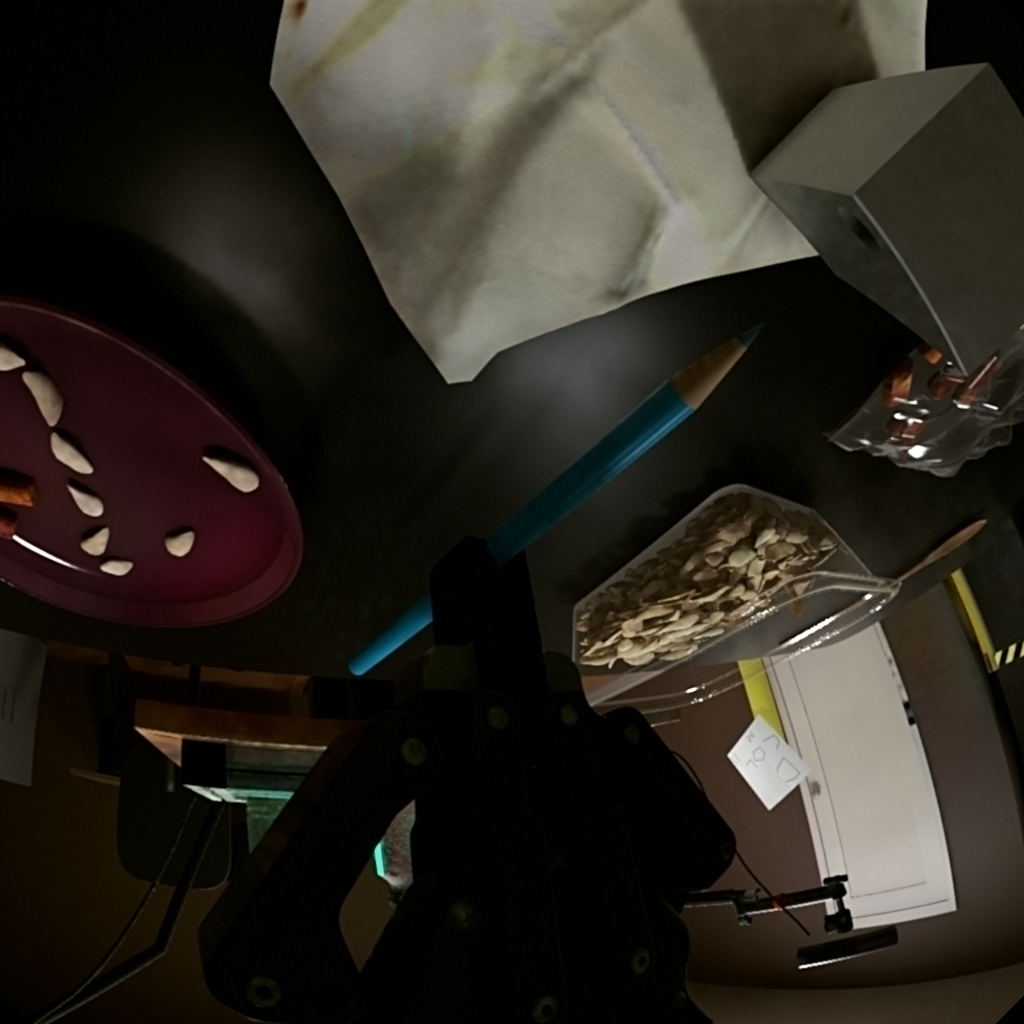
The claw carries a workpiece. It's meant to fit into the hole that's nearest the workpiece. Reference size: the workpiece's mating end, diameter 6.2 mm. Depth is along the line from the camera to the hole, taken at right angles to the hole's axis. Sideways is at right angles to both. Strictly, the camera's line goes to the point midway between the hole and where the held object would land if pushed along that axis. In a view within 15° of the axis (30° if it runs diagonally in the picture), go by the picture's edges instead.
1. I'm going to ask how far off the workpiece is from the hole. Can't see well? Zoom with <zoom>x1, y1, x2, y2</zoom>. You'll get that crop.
<zoom>600, 100, 950, 450</zoom>
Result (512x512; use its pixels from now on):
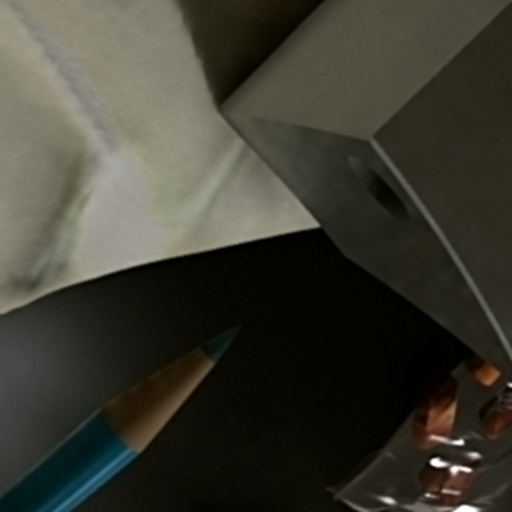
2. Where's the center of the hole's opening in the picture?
[380, 190]
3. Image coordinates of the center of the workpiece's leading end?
[244, 322]
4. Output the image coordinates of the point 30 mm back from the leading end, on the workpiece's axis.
[64, 478]
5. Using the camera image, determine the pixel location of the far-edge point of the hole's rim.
[373, 197]
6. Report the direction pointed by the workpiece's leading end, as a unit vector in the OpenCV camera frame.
[0.58, -0.52, -0.62]
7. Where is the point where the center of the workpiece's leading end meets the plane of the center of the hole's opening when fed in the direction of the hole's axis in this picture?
[380, 195]
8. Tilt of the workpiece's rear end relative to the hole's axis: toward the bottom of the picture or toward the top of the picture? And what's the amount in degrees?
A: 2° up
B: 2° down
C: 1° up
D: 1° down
A
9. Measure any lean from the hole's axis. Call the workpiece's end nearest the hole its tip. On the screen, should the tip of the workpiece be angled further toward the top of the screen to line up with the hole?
Yes
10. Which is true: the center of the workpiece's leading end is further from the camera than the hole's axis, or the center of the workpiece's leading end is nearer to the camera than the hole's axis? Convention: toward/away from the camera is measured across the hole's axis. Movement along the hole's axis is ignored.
Further
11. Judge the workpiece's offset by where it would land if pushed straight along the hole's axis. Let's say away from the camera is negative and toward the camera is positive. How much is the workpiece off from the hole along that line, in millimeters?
-1.6 mm
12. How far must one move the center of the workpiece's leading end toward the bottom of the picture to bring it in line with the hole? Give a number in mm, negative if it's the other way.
-0.4
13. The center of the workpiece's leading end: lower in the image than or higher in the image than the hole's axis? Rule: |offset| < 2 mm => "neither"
neither
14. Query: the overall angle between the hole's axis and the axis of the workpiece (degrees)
2°
